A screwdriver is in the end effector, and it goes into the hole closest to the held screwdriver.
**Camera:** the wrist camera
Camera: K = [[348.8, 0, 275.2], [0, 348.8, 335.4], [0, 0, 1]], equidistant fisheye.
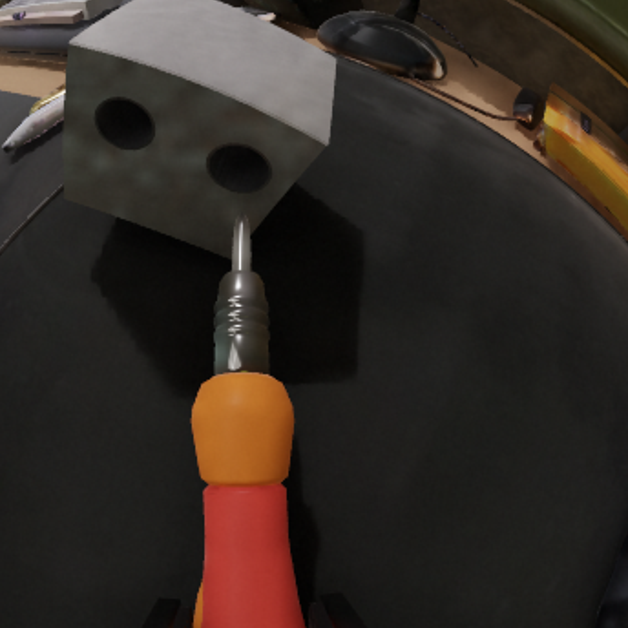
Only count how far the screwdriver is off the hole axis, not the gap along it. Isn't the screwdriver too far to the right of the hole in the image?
Yes
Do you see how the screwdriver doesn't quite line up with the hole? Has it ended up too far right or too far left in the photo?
It's ended up too far right.
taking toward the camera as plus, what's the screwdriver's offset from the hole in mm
-1.9 mm
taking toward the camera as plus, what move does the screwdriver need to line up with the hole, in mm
+1.9 mm
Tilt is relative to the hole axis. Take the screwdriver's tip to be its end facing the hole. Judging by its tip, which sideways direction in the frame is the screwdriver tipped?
Left
